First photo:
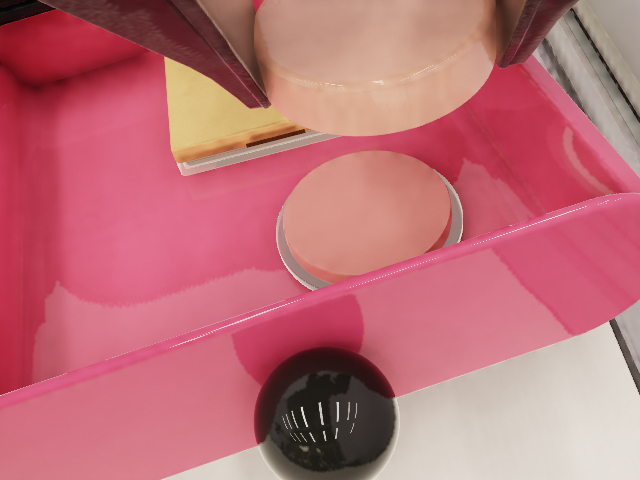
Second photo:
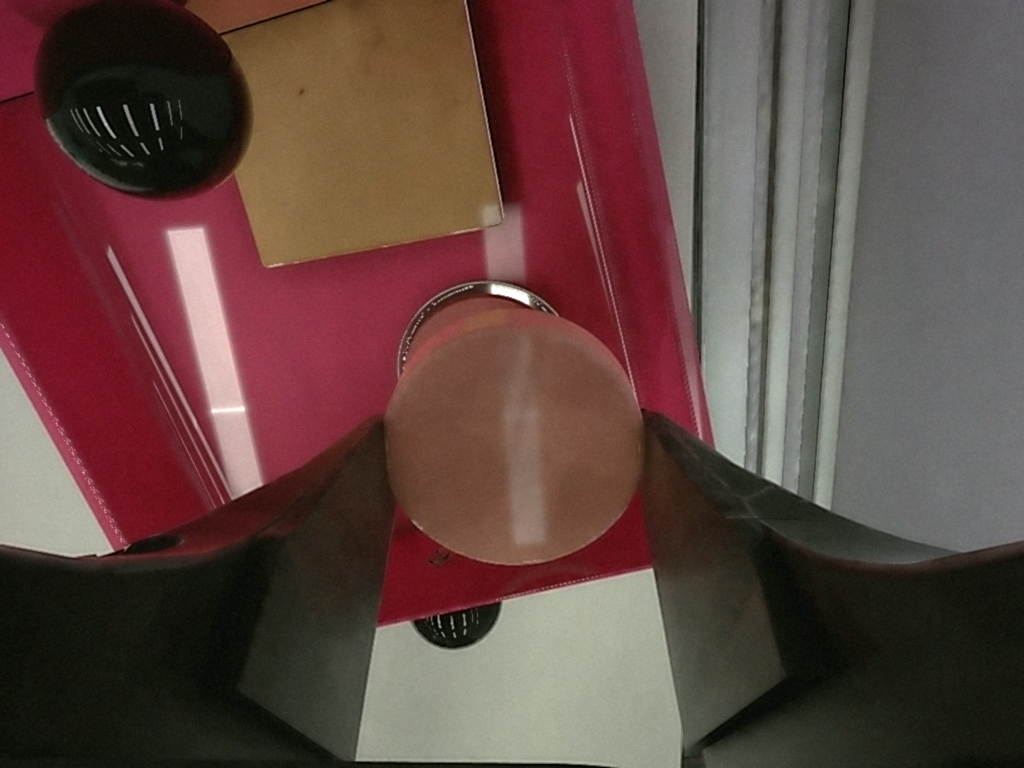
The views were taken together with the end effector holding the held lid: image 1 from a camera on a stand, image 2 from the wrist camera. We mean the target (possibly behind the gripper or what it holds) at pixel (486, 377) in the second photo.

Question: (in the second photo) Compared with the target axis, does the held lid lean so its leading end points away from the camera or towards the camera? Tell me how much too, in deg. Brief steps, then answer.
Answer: Leading end at (513, 428)
10 mm back along its center line: (513, 447)
If it were straight, that would be at (513, 447)
The difference has a component of 0.1 px away from the camera
At about 4.28 px/mm, that's 0.1 / 4.28 = 0.0 mm
Its tail end leans asin(0.0 / 10) = 0° that way
Answer: 0°
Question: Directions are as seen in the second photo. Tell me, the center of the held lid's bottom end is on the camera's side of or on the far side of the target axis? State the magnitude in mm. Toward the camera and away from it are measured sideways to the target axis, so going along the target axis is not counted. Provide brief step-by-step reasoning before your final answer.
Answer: The second photo: leading end at (513, 428), target at (486, 377)
The first photo: leading end at (376, 57), target at (365, 207)
Let g be the gap along the axis, d the offset away from the second photo's camera, and s the offset to the right in the second photo
s ≈ 8.1 mm
In the second photo it looks 10.6 mm out along the axis: 0.33 g + 0.94 d - 0.06 s = 10.6
In the first photo it looks 34.7 mm out along the axis: 0.68 g - 0.72 d - 0.11 s = 34.7
Solving: g = 47.3 mm, d = -4.8 mm
Answer: 4.8 mm to the camera's side
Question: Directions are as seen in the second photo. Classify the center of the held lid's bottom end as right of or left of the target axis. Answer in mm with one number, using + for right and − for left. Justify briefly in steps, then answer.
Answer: Leading end at (513, 428), target at (486, 377)
Gap along the axis ≈ 47.0 mm
Pushed straight on, it lands at (515, 364)
Its miss has a component of 27.4 px right
Scale that way ≈ 3.39 px/mm
Offset = 27.4 / 3.39 = 8.1 mm
Answer: +8.1
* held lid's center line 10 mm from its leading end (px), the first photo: (371, 21)
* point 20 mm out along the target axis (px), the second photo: (483, 402)
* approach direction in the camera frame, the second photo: [0.01, -0.34, 0.94]
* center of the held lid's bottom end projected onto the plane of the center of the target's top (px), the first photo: (393, 193)
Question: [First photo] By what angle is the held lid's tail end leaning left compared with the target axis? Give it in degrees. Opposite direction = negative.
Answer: 0
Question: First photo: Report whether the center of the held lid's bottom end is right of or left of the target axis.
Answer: right
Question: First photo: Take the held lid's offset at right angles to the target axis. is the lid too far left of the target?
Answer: no
